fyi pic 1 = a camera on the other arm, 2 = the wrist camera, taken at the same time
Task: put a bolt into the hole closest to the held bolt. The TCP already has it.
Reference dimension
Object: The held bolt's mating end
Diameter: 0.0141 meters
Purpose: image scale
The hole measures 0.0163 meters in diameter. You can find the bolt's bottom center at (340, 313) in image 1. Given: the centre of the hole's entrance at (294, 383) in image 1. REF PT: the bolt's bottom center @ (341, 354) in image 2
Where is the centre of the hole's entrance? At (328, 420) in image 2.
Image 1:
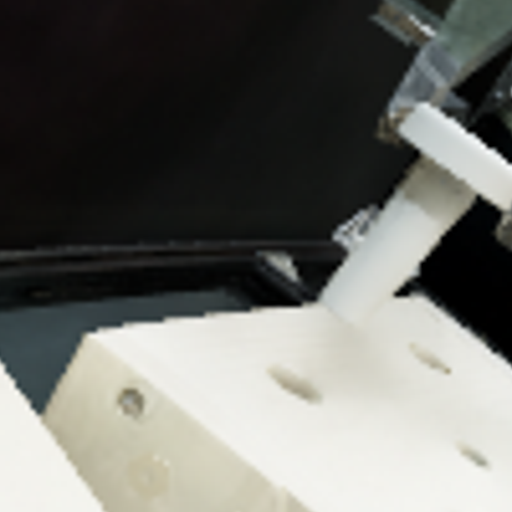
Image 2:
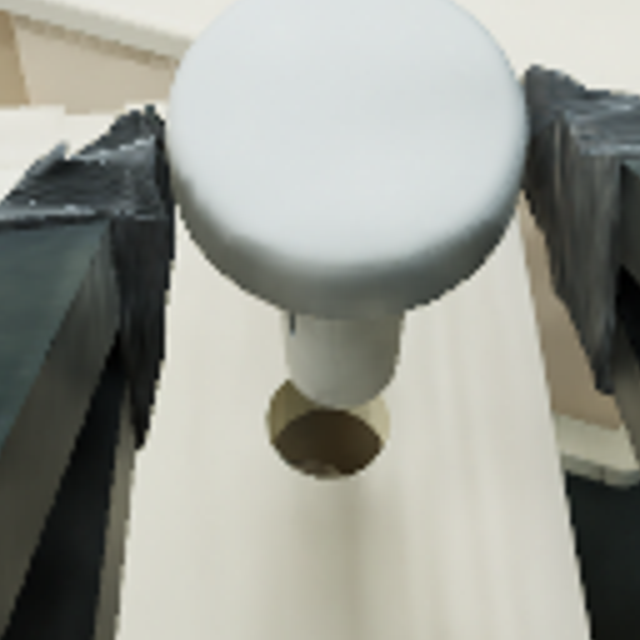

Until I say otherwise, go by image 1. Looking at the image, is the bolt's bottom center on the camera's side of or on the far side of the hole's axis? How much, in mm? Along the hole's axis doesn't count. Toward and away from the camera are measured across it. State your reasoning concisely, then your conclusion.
Image 1: bottom at (340, 313), hole at (294, 383)
Image 2: bottom at (341, 354), hole at (328, 420)
Let g be the gap along the axis, d the offset away from image 1's camera, and s the offset to the right in image 1
s ≈ -0.4 mm
In image 1 it looks 21.3 mm out along the axis: 0.94 g + 0.33 d = 21.3
In image 2 it looks 7.6 mm out along the axis: 0.48 g - 0.82 d - 0.31 s = 7.6
Solving: g = 21.5 mm, d = 3.4 mm
Answer: far side, 3.4 mm

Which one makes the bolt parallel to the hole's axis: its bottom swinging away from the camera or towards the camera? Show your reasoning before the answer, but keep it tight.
If it were straight, the bolt would be seen about 74° from end-on
It's seen about 81° from end-on
Its back end leans 81 - 74 = 7° away from the camera, so its bottom points towards the camera
Answer: away

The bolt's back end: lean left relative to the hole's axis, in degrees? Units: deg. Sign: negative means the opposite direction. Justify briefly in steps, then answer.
Bottom at (340, 313)
50 mm back along its center line: (463, 158)
If it were straight, that would be at (454, 155)
The difference has a component of 9.2 px right
At about 4.18 px/mm, that's 9.2 / 4.18 = 2.2 mm
Its back end leans asin(2.2 / 50) = 3° that way, so its bottom points left
Answer: -3

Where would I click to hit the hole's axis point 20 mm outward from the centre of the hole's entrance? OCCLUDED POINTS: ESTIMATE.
(337, 321)

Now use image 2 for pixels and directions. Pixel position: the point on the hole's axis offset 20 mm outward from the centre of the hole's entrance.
(328, 338)

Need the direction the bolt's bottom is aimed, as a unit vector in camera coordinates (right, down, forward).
[0.03, 0.62, 0.78]

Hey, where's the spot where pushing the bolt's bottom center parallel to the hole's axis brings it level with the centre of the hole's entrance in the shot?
(340, 441)

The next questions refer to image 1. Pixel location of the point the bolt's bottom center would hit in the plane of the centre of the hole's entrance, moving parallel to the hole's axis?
(295, 378)
